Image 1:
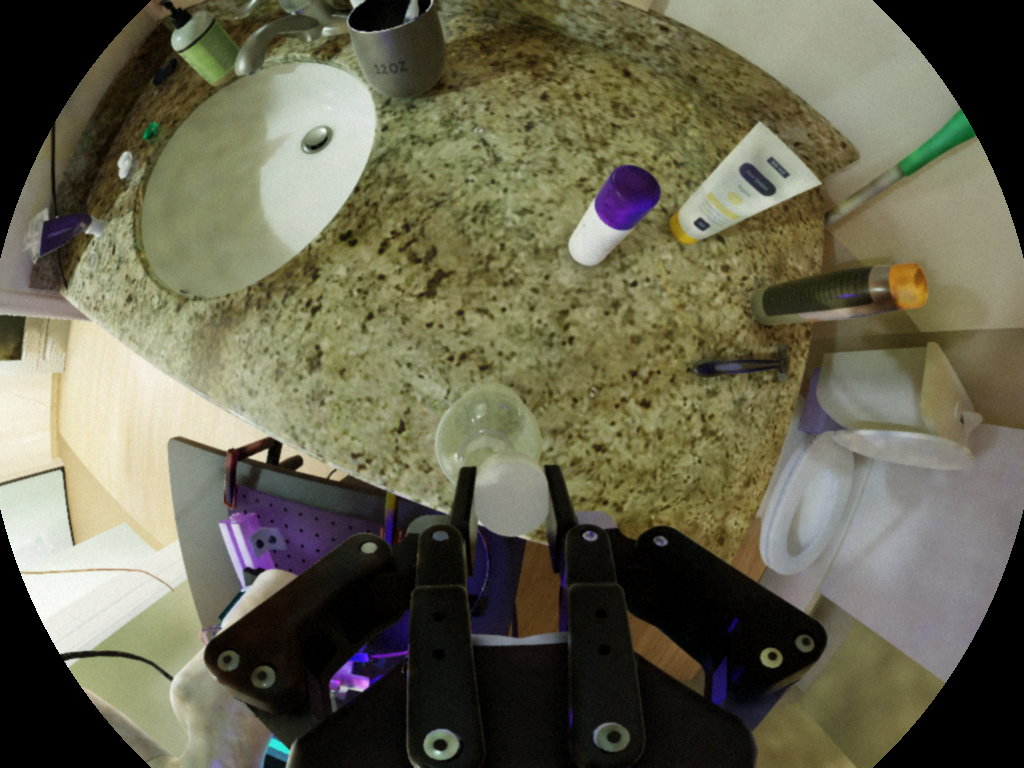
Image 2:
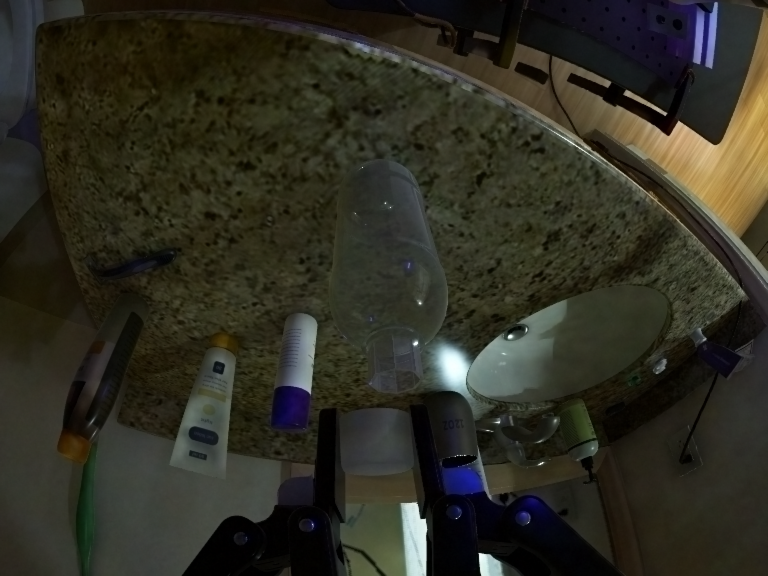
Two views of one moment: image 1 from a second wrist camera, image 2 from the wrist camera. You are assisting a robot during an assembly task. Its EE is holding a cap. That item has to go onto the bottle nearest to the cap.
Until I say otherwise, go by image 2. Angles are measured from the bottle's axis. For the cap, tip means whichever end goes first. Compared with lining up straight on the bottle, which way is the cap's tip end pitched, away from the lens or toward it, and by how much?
Toward the lens, 2°
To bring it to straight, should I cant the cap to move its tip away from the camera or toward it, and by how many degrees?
Tip away from the camera, 2°
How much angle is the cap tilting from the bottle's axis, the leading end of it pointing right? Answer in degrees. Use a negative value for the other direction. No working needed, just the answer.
0
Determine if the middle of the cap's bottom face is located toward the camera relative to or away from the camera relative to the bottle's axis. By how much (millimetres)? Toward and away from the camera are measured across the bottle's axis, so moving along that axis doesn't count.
toward, 3 mm
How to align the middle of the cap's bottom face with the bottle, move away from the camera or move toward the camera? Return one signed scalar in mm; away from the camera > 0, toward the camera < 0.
3
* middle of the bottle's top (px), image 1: [486, 467]
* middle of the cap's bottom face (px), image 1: [510, 485]
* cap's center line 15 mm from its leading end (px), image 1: [511, 498]
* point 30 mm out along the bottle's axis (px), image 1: [484, 490]
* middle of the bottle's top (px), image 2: [396, 381]
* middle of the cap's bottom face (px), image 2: [375, 421]
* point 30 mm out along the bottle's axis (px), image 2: [403, 451]
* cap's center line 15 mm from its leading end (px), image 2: [377, 458]
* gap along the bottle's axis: 18 mm
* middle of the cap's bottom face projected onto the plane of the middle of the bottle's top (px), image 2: [373, 380]
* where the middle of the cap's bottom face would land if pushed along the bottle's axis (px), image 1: [508, 472]
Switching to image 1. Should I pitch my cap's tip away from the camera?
No.
